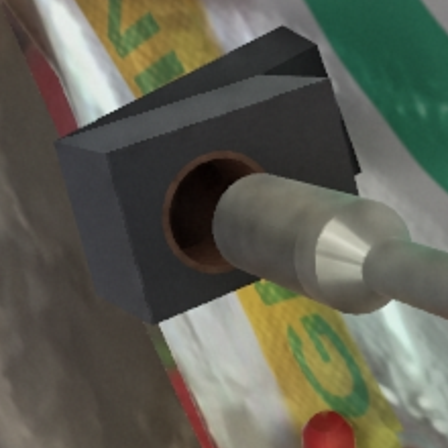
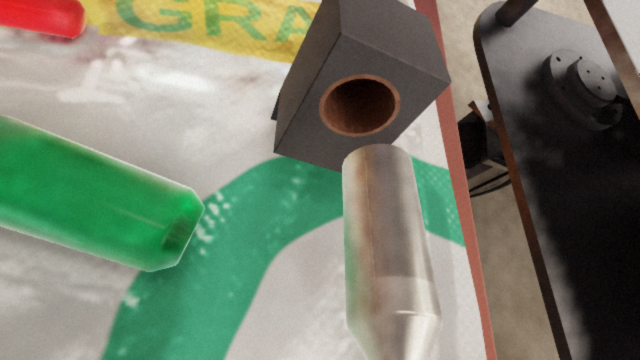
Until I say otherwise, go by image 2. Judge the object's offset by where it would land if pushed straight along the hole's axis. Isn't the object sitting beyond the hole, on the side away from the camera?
No
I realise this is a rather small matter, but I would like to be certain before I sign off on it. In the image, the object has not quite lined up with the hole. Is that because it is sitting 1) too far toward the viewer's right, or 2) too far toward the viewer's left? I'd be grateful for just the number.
1
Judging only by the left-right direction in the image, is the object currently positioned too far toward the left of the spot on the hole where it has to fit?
No
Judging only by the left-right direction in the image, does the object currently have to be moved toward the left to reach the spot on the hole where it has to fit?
Yes
